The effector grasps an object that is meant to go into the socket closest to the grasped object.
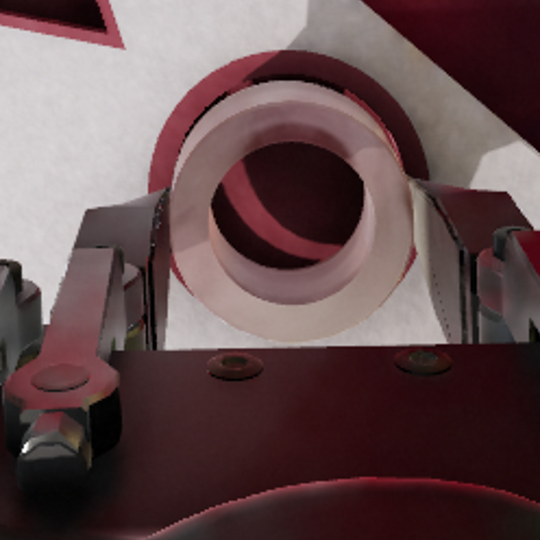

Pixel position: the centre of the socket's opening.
[288, 191]

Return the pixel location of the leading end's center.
[287, 193]

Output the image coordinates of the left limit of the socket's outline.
[171, 190]

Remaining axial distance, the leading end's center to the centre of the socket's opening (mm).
Unclear from nearly end-on: roughly 0 to 19 mm. A look from the side would settle it.

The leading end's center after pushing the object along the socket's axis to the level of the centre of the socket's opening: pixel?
[286, 189]

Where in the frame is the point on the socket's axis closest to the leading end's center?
[289, 196]

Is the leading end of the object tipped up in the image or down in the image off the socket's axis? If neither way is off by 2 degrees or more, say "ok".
Up

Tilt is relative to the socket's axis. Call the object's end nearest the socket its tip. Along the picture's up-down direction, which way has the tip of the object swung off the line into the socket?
Upward
